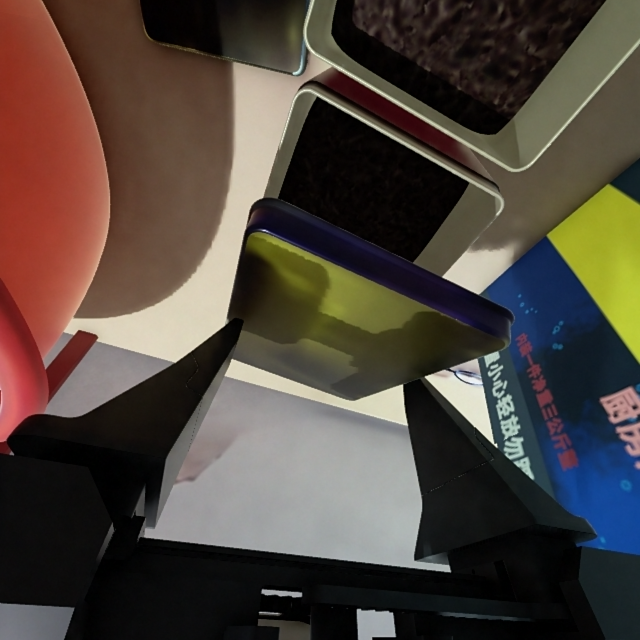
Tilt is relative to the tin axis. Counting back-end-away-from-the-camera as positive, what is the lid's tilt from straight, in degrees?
18 degrees
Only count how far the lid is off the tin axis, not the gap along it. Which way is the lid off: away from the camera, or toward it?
away
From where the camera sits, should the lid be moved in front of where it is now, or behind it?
in front
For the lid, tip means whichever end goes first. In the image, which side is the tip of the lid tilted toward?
Right
